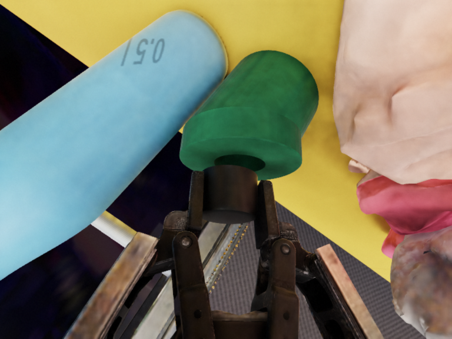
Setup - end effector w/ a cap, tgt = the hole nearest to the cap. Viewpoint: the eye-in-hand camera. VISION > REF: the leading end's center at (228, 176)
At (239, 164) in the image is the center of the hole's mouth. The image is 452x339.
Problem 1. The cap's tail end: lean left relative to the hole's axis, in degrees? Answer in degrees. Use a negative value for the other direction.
-1

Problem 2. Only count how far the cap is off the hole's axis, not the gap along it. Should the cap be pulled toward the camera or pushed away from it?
pushed

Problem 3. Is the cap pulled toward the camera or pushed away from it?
pulled

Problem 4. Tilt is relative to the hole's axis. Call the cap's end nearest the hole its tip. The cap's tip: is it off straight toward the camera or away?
Away, by 5°.

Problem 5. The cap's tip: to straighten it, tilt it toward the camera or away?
Toward, by 5°.

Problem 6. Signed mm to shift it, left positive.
-7 mm

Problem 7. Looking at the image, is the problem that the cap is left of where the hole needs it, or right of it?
It's left of it.
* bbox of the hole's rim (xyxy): [213, 154, 265, 172]
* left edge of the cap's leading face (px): (200, 175)
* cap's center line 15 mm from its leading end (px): (227, 198)
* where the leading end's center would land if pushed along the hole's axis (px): (230, 155)
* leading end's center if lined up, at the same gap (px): (238, 184)
